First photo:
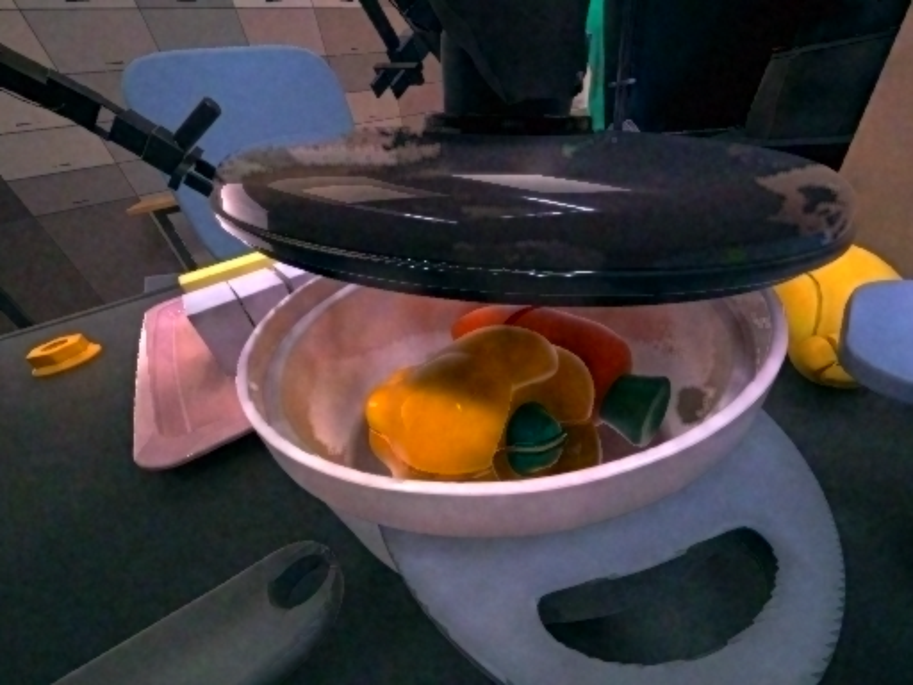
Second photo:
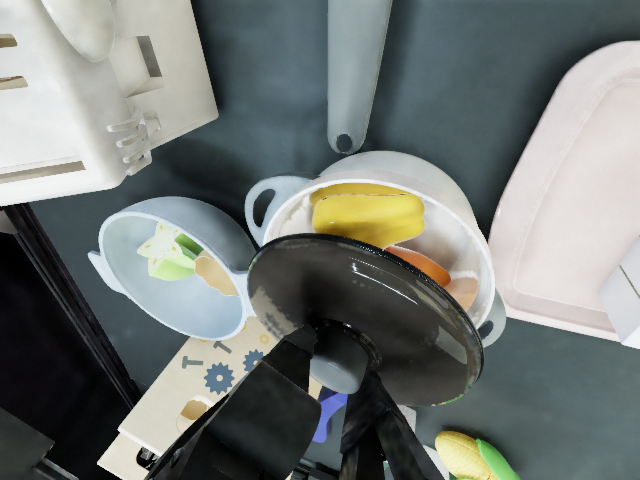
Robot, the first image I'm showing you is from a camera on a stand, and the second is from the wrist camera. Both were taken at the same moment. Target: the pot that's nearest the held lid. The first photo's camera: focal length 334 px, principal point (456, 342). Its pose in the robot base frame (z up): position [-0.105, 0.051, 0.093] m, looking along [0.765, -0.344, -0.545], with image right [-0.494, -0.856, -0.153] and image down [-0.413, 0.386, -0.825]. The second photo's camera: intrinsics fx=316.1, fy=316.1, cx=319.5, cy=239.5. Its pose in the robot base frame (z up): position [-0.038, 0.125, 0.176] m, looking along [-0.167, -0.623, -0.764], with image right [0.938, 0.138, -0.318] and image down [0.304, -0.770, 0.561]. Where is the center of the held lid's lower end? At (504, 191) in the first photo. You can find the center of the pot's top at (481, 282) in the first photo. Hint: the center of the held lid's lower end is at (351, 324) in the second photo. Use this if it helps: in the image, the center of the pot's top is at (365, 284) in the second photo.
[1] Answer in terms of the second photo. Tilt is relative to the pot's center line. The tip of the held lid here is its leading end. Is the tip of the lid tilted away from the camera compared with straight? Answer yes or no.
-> no

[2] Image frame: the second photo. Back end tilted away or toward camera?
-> away

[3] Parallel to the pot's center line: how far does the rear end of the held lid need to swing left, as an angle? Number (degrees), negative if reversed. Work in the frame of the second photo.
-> -6

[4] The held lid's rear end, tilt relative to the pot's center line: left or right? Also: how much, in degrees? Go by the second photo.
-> left, 6°

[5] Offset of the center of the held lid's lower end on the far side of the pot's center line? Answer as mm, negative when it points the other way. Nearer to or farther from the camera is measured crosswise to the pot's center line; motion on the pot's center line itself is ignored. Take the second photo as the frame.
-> 8.6

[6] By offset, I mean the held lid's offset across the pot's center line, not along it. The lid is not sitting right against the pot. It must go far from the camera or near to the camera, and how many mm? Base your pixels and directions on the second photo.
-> Near to the camera, by 8.6 mm.

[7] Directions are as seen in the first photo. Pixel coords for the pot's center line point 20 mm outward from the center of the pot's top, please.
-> (471, 199)

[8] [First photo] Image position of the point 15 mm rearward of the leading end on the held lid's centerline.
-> (511, 112)

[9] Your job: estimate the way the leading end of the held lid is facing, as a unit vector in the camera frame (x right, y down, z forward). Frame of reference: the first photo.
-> [-0.01, 0.82, 0.57]

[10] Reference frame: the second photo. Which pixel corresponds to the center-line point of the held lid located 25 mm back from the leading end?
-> (330, 371)

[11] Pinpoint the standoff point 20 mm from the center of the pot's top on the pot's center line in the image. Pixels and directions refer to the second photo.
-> (356, 313)

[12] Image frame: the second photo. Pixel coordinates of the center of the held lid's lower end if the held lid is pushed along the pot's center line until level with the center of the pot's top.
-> (360, 295)

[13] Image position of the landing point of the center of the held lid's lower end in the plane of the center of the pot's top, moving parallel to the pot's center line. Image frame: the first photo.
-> (509, 272)
